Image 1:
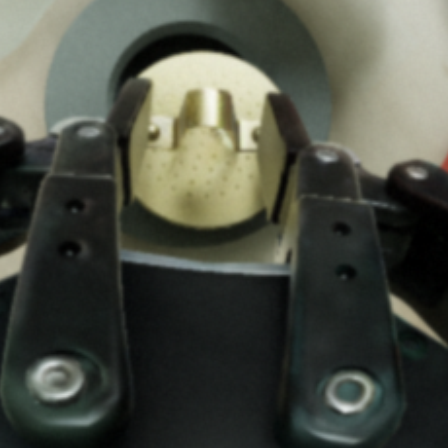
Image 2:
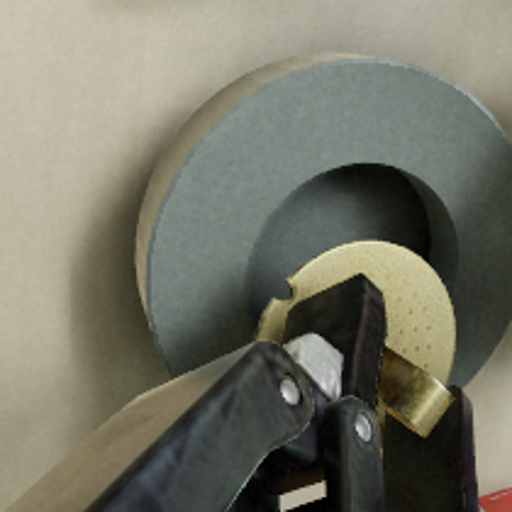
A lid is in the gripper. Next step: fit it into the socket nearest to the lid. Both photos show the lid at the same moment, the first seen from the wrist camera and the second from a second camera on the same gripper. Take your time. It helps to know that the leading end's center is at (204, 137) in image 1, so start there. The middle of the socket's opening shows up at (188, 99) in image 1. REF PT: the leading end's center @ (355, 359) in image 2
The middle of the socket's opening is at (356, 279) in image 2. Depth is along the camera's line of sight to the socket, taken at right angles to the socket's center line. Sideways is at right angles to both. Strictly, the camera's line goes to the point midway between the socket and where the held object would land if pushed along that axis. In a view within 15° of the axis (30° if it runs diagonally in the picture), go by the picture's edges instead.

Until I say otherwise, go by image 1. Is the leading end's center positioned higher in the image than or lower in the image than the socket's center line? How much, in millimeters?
lower, 14.6 mm
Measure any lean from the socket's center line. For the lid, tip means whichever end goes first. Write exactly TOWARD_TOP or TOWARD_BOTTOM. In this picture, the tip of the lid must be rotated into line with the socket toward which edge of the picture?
TOWARD_TOP
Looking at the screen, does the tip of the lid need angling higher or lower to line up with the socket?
Higher
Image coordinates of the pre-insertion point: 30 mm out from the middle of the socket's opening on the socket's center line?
(190, 84)
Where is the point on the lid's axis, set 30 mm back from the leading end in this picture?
(212, 104)
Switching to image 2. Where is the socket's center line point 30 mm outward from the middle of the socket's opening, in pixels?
(407, 324)
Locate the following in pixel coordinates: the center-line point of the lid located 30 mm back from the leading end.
(431, 399)
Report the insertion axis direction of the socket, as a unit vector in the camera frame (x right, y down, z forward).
[-0.34, -0.41, 0.85]
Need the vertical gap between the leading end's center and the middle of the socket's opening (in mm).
17.7 mm
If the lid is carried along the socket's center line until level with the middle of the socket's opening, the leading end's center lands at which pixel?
(330, 330)
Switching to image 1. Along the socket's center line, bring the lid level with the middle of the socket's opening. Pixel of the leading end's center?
(202, 140)
